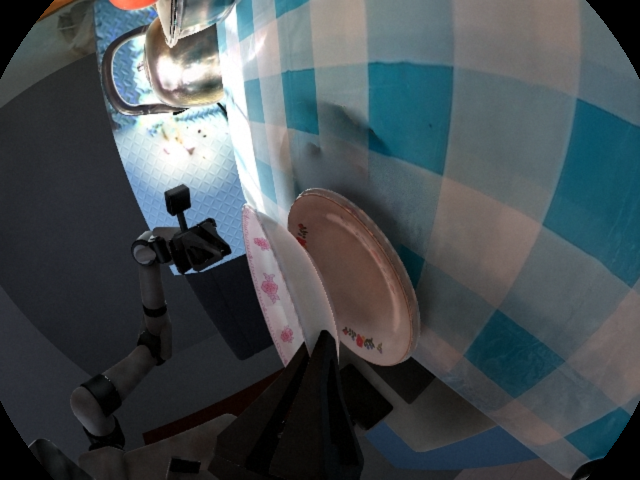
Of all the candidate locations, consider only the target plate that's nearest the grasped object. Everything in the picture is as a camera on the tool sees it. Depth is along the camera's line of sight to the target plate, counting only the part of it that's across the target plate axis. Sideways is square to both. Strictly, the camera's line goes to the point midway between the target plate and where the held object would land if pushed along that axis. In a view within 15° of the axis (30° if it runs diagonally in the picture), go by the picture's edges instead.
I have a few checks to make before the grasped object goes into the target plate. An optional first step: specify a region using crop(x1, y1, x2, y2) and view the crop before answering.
crop(220, 190, 480, 450)
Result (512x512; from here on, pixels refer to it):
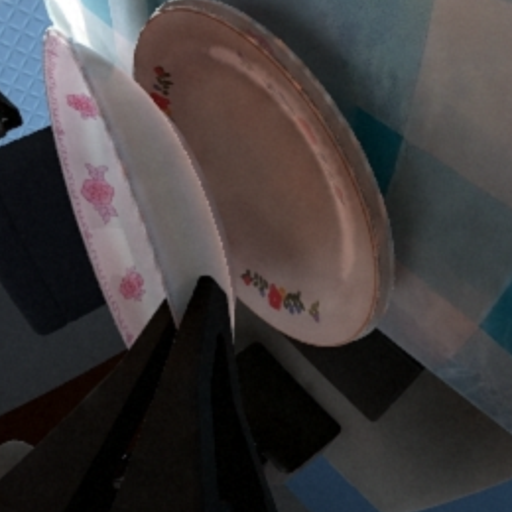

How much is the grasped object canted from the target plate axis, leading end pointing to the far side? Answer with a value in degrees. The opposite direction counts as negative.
0

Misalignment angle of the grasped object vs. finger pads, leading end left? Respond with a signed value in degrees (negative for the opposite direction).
-45

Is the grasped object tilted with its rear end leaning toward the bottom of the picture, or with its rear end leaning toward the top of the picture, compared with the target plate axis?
Up

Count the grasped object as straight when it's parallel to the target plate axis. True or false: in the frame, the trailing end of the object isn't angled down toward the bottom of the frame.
True
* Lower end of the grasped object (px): (177, 216)
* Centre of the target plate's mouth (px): (231, 188)
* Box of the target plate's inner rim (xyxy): [139, 17, 368, 334]
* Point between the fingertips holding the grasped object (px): (204, 282)
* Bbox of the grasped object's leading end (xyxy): [133, 103, 236, 324]
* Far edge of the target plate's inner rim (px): (183, 215)
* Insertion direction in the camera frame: [0.82, -0.39, 0.43]
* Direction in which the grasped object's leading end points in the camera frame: [0.89, -0.25, 0.38]
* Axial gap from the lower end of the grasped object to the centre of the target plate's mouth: 28.1 mm
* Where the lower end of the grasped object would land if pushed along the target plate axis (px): (228, 187)
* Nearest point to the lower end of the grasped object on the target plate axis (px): (179, 218)
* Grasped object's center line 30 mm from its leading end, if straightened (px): (117, 250)
